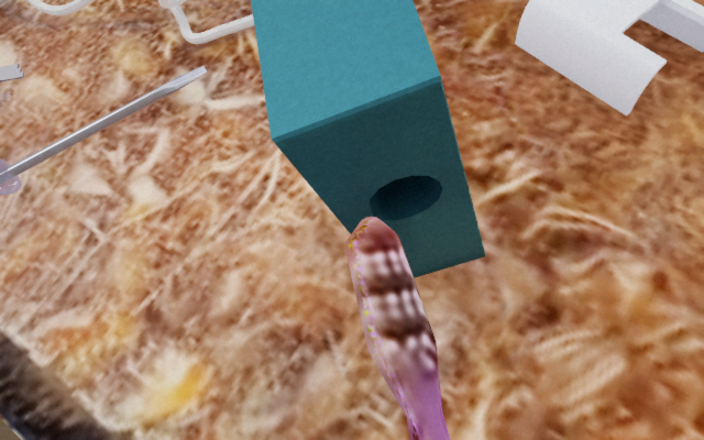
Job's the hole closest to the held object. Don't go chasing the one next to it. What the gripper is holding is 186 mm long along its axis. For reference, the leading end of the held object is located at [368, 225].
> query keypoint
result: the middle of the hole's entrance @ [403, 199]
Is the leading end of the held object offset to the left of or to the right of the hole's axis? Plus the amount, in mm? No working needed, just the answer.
Left, 9 mm
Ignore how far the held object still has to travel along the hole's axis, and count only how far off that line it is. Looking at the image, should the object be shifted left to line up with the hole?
No
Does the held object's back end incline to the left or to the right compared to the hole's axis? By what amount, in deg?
Right, 0.7°
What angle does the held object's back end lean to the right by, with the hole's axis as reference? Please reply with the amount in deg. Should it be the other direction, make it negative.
0.7
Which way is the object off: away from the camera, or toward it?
toward
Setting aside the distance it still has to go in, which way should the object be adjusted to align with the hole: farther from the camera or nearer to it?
Farther
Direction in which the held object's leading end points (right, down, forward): [-0.20, -0.86, 0.46]
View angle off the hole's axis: 61.3°
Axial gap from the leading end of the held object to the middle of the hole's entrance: 8 mm
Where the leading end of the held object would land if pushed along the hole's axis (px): [360, 192]
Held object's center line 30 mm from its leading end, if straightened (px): [401, 365]
